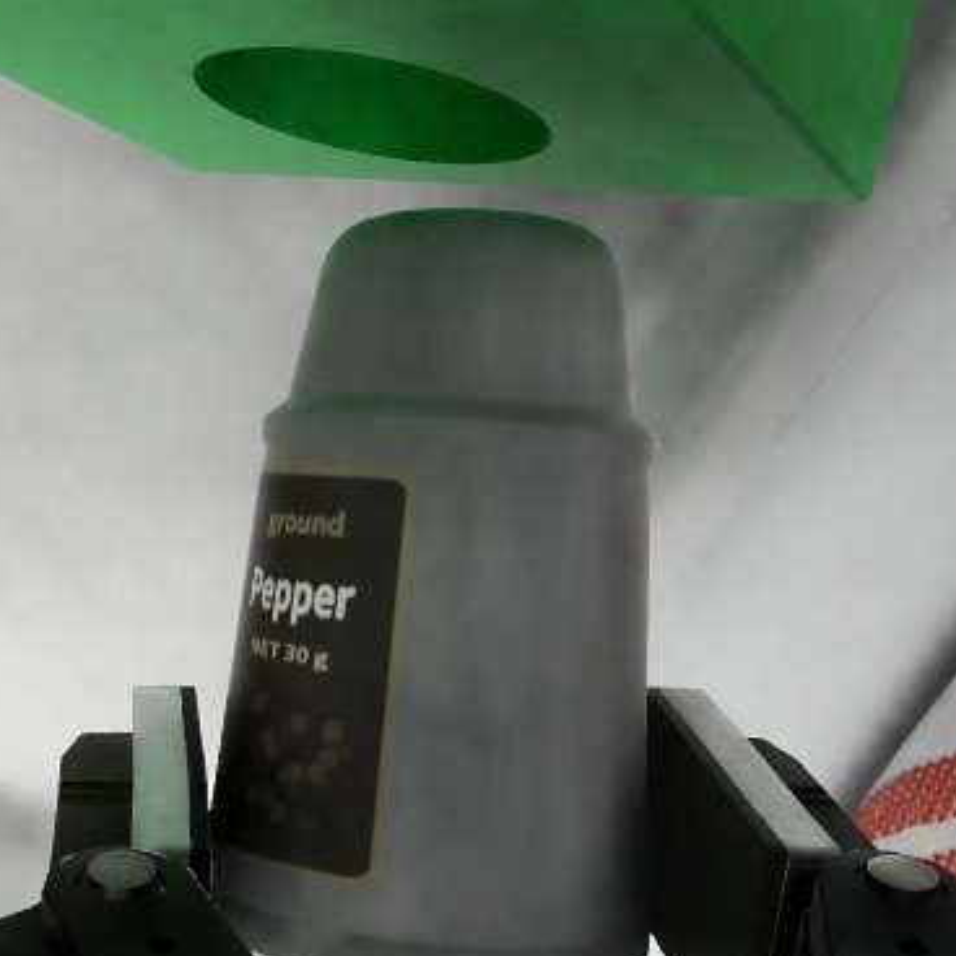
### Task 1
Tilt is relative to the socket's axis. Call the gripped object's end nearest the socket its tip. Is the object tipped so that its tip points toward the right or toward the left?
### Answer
Its tip points toward the left.
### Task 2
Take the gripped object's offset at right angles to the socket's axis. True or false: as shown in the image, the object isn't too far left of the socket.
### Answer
True
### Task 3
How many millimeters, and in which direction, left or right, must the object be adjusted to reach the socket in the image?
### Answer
12.4 mm, left
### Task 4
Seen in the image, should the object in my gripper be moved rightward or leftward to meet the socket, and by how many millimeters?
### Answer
Leftward, 12.4 mm
